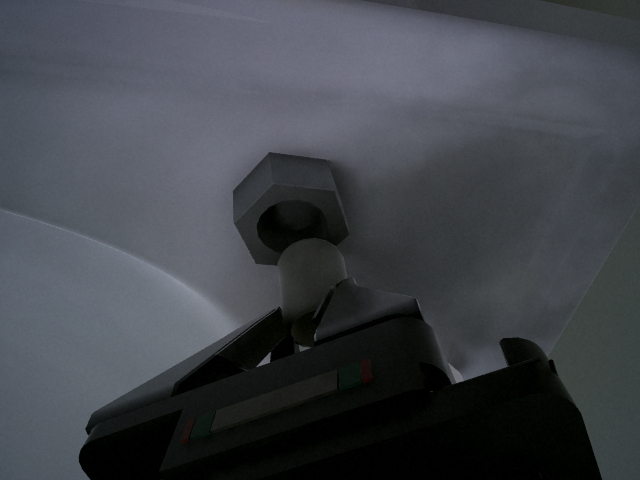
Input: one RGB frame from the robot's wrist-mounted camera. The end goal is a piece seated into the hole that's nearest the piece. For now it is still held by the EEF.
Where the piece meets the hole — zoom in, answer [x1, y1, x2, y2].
[180, 180, 340, 340]
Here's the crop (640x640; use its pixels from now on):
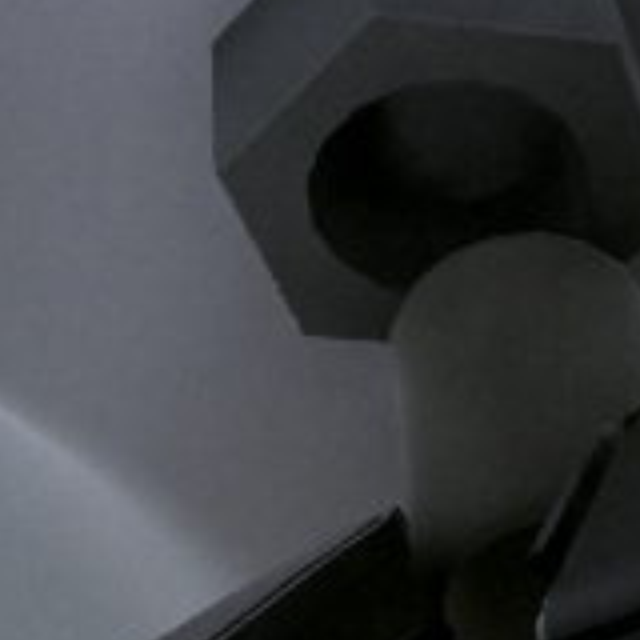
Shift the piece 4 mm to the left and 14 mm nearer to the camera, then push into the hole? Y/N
Yes. It's already straight, so go ahead.
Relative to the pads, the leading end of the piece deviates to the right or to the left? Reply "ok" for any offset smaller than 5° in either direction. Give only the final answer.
ok
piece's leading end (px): (525, 324)
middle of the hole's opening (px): (454, 196)
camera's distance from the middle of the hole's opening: 18.8 cm
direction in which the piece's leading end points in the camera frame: [-0.13, -0.65, 0.74]
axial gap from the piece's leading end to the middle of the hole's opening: 3 mm
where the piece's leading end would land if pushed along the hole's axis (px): (521, 303)
